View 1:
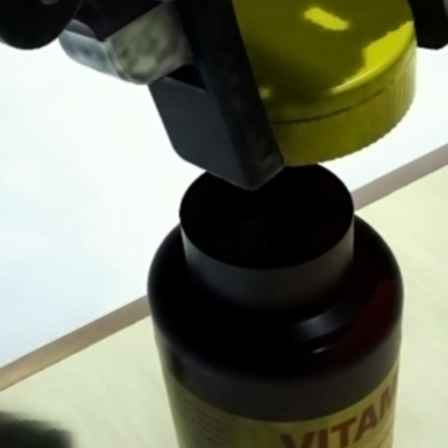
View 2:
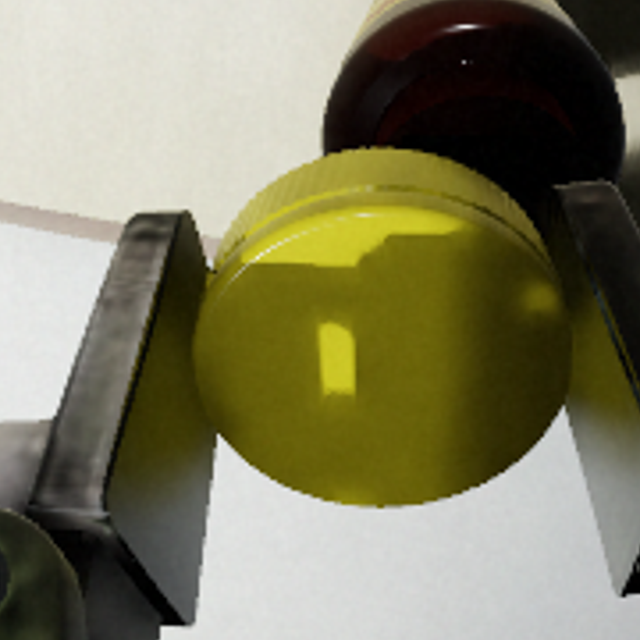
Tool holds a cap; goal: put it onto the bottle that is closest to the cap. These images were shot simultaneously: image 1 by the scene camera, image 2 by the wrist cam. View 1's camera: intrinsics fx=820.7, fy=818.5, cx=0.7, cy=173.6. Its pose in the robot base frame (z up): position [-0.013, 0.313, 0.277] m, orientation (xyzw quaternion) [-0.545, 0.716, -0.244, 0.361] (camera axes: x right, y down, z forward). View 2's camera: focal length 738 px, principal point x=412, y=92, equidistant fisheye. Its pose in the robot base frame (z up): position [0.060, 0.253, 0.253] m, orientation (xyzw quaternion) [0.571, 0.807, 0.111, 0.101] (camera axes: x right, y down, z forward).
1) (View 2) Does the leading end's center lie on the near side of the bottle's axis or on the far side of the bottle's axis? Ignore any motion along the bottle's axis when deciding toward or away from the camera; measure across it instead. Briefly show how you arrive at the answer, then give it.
View 2: leading end at x=381, y=307, bottle at x=480, y=206
View 1: leading end at x=295, y=89, bottle at x=263, y=207
Let g be the gap along the axis, d the offset away from view 2's camera, and s the offset to the right in view 2
s ≈ -12.3 mm
In view 2 it looks 10.6 mm out along the axis: 0.44 g + 0.89 d + 0.12 s = 10.6
In view 1 it looks 21.5 mm out along the axis: 0.72 g + 0.54 d - 0.43 s = 21.5
Solving: g = 19.6 mm, d = 3.9 mm
Final answer: Far side
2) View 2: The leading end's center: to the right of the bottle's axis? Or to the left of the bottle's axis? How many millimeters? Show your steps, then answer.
Leading end at x=381, y=307, bottle at x=480, y=206
Gap along the axis ≈ 19.5 mm
Pushed straight on, it lands at x=391, y=230
Its miss has a component of 88.7 px left
Scale that way ≈ 7.24 px/mm
Offset = 88.7 / 7.24 = 12.3 mm
Final answer: Left, 12.3 mm
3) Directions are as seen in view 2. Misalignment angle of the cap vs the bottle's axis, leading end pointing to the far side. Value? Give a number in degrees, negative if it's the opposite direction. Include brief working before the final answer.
If it were straight, the cap would be seen about 34° from end-on
It's seen about 33° from end-on
Its tail end leans 34 - 33 = 1° to the near side, so its leading end points to the far side
Final answer: 1
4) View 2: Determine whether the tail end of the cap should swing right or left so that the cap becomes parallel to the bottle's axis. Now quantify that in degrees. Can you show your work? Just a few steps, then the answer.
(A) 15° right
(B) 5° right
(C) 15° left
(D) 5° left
Leading end at x=381, y=307
10 mm back along its center line: x=383, y=358
If it were straight, that would be at x=374, y=359
The difference has a component of 9.0 px right
At about 9.57 px/mm, that's 9.0 / 9.57 = 0.9 mm
Its tail end leans asin(0.9 / 10) = 5° that way, so its leading end points left
Final answer: D
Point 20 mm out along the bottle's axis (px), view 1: x=257, y=126
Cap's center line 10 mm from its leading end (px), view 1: x=290, y=47
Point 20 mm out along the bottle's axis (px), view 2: x=489, y=283
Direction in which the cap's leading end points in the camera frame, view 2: [-0.06, -0.27, 0.96]
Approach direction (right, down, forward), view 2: [0.04, -0.29, 0.96]
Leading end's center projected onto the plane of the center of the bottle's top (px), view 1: x=298, y=168
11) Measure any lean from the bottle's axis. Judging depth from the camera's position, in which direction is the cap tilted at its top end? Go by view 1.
Toward the camera's position
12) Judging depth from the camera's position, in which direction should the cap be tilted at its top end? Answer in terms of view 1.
Away from the camera's position
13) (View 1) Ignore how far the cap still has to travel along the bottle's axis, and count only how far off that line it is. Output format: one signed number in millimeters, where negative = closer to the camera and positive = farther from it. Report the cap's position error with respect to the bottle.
10.9
